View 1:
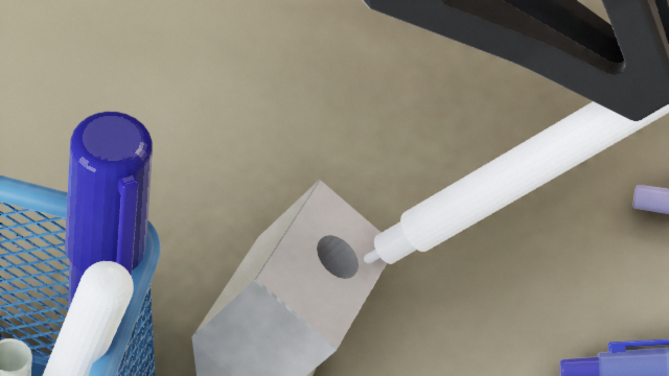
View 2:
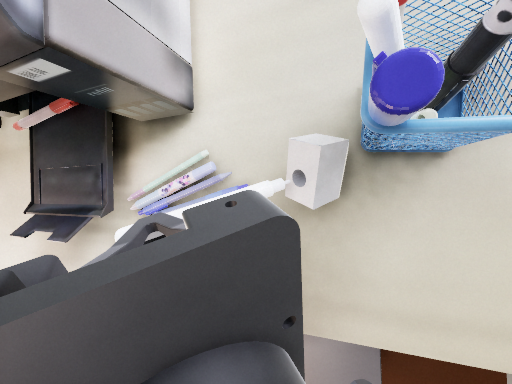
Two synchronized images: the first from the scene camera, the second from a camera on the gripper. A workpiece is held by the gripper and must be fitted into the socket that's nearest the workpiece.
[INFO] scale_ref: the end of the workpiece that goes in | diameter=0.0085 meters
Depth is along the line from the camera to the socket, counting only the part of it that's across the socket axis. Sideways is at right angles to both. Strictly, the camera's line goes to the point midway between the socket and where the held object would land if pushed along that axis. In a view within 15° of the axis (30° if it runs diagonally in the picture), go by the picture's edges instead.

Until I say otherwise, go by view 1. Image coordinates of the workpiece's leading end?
[364, 260]

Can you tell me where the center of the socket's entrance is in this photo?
[337, 256]

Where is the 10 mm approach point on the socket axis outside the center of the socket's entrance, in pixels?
[358, 238]

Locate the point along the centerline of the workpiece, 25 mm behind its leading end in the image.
[435, 219]

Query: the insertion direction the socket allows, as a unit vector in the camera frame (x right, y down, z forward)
[-0.55, 0.52, 0.65]

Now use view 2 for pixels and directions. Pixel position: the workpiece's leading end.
[290, 180]

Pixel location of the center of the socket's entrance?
[298, 178]

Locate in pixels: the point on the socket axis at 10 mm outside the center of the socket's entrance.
[289, 181]

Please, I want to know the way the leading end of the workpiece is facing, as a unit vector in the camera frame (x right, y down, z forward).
[0.88, -0.30, 0.35]

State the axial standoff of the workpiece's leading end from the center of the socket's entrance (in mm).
2.0

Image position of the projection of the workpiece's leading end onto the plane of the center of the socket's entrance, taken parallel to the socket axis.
[292, 180]

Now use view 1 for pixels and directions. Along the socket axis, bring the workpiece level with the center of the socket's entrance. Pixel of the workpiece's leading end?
[360, 264]

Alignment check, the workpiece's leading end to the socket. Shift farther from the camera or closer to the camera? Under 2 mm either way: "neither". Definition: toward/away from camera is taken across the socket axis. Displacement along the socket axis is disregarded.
Closer

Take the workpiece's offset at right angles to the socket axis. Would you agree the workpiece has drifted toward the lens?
No

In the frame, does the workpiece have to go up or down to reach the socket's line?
It has to go up in the frame.

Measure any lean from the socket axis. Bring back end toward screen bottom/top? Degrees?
Toward screen top, 10°

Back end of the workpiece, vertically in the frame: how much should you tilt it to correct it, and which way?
10°, up

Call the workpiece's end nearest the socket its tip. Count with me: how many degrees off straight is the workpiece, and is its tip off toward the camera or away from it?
10 degrees, toward the camera.

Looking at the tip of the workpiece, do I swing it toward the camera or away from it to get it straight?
Away

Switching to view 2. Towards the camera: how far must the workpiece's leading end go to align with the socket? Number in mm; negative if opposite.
7.4

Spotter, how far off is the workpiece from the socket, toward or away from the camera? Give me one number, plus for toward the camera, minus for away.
-7.4 mm
